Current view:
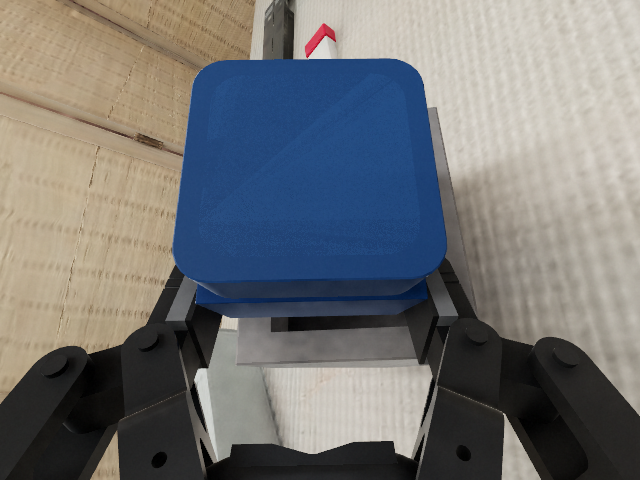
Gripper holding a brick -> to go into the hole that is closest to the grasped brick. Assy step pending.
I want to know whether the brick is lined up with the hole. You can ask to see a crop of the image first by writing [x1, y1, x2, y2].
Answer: [200, 60, 560, 420]
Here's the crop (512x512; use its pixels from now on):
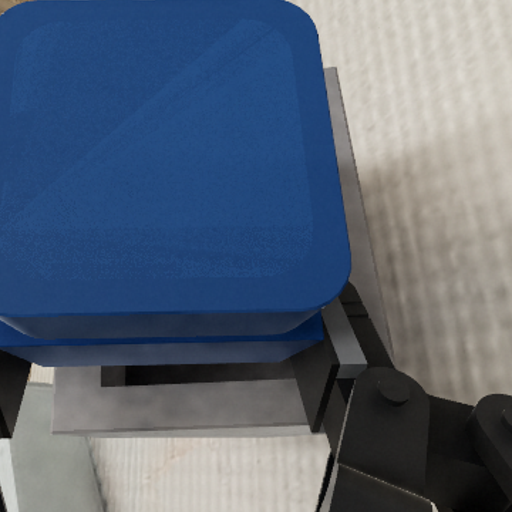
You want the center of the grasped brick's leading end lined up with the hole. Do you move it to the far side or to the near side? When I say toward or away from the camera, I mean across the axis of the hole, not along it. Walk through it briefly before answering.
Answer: Leading end at (160, 251), hole at (206, 274)
Gap along the axis ≈ 12.6 mm
Pushed straight in, it lands at (165, 266)
Its miss has a component of 16.7 px to the far side
Scale that way ≈ 3.08 px/mm
Offset = 16.7 / 3.08 = 5.4 mm
Answer: Near side
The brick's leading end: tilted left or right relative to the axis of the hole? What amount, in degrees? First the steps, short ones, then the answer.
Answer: Leading end at (160, 251)
50 mm back along its center line: (156, 162)
If it were straight, that would be at (124, 151)
The difference has a component of 27.8 px right
At about 5.39 px/mm, that's 27.8 / 5.39 = 5.2 mm
Its tail end leans asin(5.2 / 50) = 6° that way, so its leading end points left
Answer: 6° left
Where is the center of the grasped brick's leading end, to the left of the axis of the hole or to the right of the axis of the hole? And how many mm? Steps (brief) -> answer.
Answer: Leading end at (160, 251), hole at (206, 274)
Gap along the axis ≈ 12.6 mm
Pushed straight in, it lands at (165, 266)
Its miss has a component of 37.8 px left
Scale that way ≈ 3.29 px/mm
Offset = 37.8 / 3.29 = 11.5 mm
Answer: 11.5 mm left
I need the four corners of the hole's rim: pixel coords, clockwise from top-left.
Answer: (105, 190), (300, 173), (330, 377), (100, 387)
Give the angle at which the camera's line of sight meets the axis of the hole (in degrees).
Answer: 19
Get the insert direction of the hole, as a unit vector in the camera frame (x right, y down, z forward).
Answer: [0.11, 0.37, 0.92]
